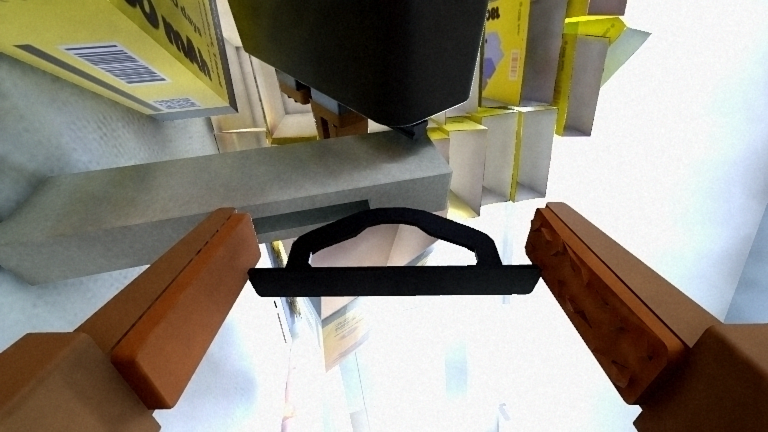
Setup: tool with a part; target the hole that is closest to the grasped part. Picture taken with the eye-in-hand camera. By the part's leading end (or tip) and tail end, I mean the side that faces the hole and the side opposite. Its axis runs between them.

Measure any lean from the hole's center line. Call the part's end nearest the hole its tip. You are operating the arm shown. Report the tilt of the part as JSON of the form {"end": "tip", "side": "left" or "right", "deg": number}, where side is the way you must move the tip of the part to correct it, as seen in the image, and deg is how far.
{"end": "tip", "side": "left", "deg": 14}
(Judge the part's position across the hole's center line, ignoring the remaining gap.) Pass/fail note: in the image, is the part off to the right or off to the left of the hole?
Off to the right
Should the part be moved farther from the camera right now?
Yes
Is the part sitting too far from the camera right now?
No
